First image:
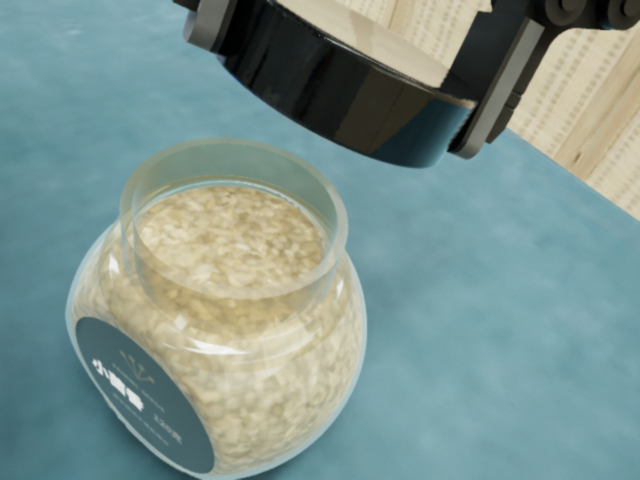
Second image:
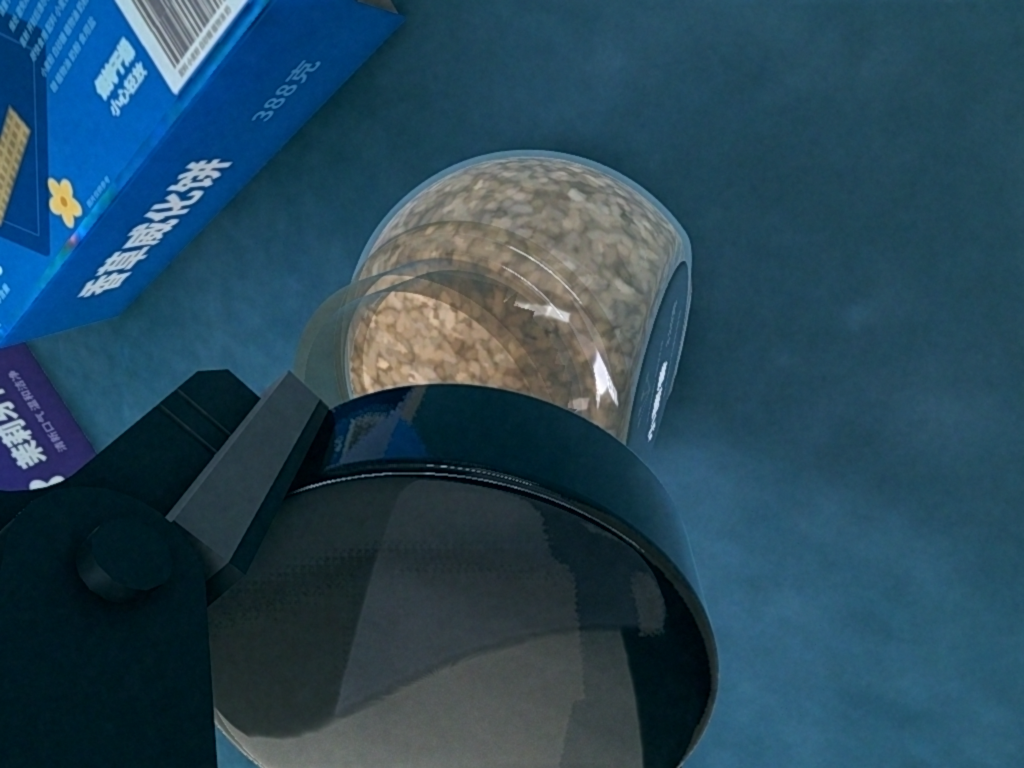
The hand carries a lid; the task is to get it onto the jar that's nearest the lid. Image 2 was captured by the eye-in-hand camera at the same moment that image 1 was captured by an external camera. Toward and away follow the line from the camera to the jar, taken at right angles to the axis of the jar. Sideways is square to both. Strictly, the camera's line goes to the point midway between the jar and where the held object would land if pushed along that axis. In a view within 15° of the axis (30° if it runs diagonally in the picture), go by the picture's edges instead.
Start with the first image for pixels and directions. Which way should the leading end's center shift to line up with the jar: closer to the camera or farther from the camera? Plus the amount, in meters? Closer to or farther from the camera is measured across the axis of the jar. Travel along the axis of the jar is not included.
Closer, 0.019 m

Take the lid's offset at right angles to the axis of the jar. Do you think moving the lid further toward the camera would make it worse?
No

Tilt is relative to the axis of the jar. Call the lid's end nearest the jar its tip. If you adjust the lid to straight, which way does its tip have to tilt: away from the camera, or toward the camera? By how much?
Away from the camera, 16 degrees

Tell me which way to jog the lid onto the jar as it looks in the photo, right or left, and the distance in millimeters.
Left, 18 millimeters

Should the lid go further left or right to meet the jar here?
left

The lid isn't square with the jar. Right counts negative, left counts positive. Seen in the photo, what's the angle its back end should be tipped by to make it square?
14°
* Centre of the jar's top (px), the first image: (239, 207)
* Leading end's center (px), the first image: (329, 98)
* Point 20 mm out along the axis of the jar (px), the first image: (247, 149)
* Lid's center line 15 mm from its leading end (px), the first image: (357, 44)
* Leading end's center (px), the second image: (463, 578)
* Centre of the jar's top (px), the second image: (415, 429)
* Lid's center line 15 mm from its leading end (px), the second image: (448, 664)
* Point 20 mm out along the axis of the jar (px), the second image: (352, 477)
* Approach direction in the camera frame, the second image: [0.41, -0.35, 0.84]
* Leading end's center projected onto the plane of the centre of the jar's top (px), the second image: (533, 488)
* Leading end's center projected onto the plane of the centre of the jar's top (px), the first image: (309, 176)
